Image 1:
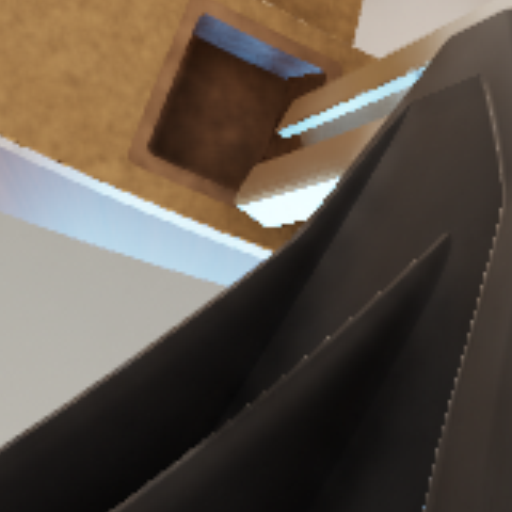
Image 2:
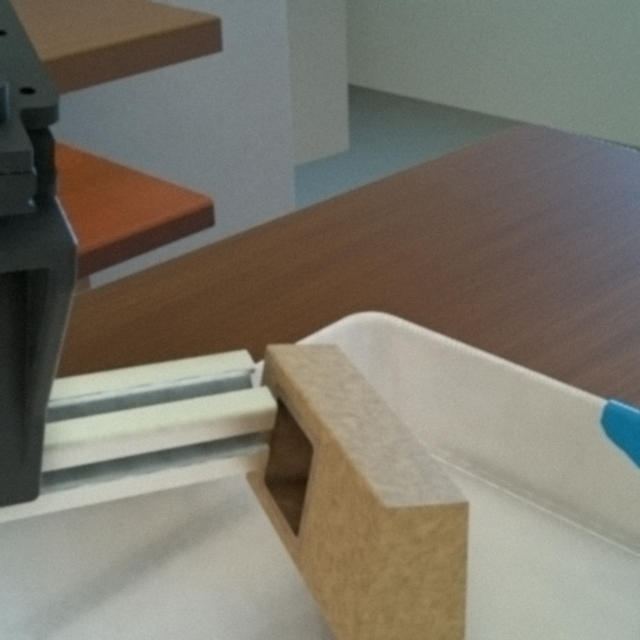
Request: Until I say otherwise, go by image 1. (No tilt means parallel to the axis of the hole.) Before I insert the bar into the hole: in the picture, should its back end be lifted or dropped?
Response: Dropped

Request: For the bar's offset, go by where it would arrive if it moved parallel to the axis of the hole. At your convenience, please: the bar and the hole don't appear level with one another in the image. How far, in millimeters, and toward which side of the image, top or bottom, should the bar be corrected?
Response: Toward the top, 12 mm

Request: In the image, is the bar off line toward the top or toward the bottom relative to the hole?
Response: Toward the bottom

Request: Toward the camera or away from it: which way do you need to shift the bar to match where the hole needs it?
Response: Toward

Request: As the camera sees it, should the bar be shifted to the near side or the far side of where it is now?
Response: the near side

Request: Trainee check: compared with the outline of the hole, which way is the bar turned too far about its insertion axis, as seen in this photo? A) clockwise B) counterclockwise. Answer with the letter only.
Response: A

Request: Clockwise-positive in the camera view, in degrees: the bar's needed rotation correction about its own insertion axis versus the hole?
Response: -13°

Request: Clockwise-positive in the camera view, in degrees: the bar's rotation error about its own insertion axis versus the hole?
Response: 13°
